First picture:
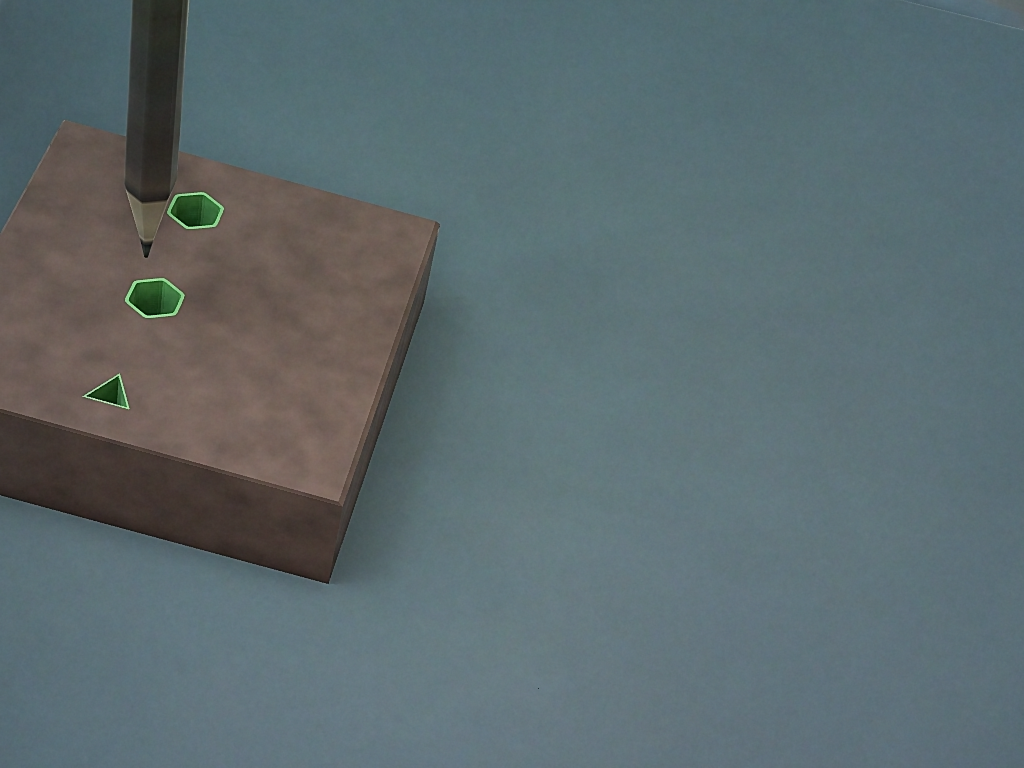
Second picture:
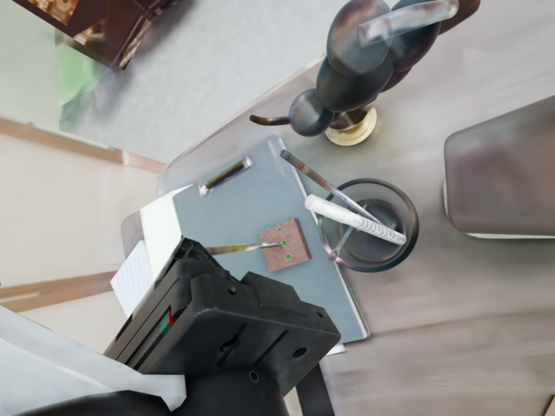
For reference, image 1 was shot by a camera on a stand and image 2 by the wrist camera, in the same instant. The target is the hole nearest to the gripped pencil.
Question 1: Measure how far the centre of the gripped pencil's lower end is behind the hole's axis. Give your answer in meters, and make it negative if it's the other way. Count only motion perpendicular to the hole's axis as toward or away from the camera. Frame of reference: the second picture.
-0.0018

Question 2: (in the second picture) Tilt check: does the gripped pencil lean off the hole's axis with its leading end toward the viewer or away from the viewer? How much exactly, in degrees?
away, 0.3°

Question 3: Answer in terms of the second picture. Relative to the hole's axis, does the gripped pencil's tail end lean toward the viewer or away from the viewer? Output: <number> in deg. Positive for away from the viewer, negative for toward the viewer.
-0.3

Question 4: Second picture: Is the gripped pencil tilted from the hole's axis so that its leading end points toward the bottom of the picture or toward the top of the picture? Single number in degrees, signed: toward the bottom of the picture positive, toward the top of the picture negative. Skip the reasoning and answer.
+0.4
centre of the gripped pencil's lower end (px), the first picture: [146, 256]
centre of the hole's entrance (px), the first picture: [154, 297]
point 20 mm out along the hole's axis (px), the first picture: [162, 198]
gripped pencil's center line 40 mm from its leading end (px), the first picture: [158, 40]
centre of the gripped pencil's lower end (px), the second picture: [283, 243]
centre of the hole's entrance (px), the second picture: [284, 243]
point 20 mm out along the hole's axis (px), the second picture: [278, 244]
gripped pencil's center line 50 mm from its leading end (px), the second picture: [266, 245]
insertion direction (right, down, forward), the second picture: [0.40, 0.09, 0.91]
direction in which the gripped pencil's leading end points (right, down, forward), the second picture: [0.40, 0.10, 0.91]
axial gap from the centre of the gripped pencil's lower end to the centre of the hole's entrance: 0.0078 m
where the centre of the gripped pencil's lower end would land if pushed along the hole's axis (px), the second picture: [285, 242]
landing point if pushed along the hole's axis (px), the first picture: [143, 293]

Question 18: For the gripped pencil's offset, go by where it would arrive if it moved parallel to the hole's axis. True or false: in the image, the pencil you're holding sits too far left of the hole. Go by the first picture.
True
